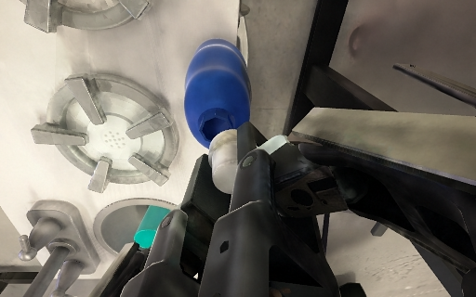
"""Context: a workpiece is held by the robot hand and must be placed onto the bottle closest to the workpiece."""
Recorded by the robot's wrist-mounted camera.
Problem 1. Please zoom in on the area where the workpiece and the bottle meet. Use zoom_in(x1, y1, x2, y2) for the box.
zoom_in(190, 100, 300, 210)
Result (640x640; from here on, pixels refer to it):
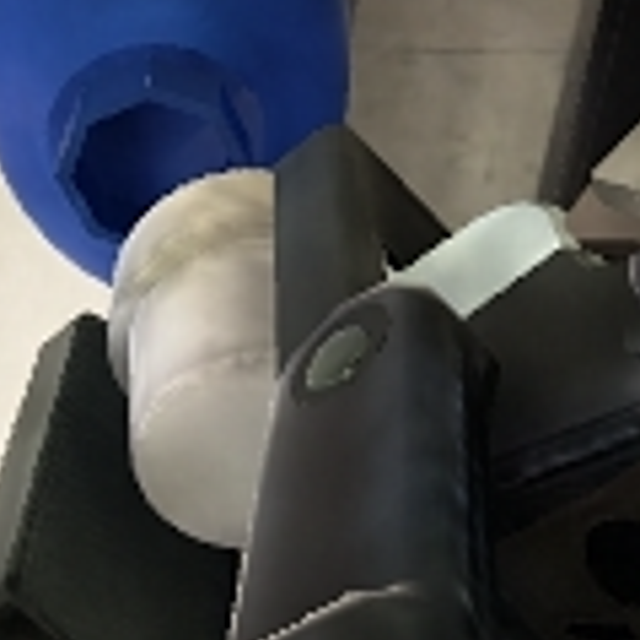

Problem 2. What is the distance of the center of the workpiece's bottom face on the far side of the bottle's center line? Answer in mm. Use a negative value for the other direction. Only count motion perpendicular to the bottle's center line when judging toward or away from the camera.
0.9

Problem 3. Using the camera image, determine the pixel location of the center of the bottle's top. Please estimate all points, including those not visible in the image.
[153, 175]

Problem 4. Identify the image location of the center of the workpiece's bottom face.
[252, 290]

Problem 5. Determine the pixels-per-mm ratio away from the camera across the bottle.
8.8

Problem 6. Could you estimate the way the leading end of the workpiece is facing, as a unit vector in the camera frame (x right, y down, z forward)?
[-0.04, -0.54, 0.84]

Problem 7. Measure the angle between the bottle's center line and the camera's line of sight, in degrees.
29°

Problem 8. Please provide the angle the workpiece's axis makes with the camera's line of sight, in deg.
33°

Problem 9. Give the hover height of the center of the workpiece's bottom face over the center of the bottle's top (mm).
19.1 mm

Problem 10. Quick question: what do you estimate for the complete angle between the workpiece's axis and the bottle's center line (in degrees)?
1°
